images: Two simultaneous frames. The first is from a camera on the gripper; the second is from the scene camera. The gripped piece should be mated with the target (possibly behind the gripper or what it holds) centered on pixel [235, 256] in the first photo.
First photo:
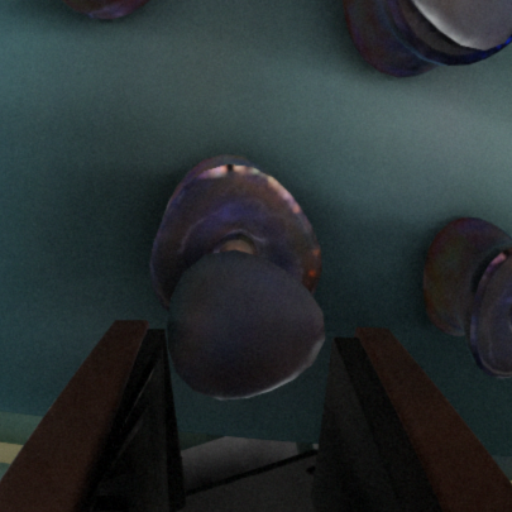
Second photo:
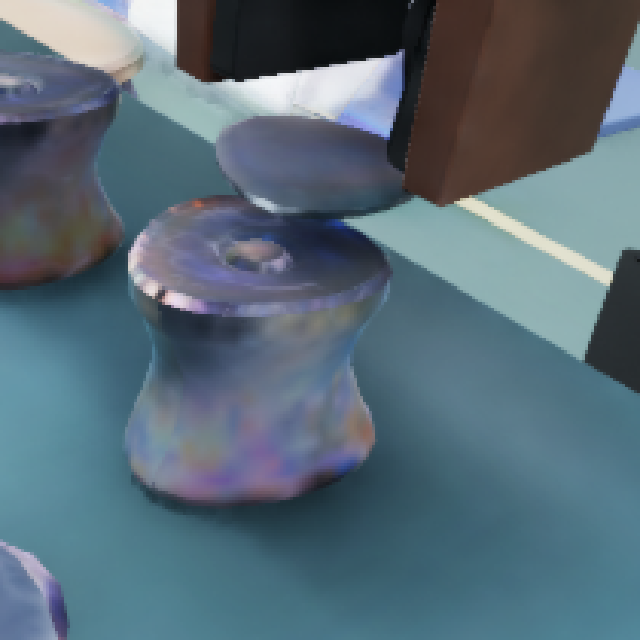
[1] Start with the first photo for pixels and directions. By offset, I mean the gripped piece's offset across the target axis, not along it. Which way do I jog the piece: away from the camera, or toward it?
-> toward
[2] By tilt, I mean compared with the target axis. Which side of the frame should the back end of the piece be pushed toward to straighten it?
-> Right
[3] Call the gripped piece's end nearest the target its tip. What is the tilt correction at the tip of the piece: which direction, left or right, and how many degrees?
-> Left, 3°
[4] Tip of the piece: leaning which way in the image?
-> Right
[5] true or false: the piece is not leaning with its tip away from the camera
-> false
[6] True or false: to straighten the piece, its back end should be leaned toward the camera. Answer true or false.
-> false
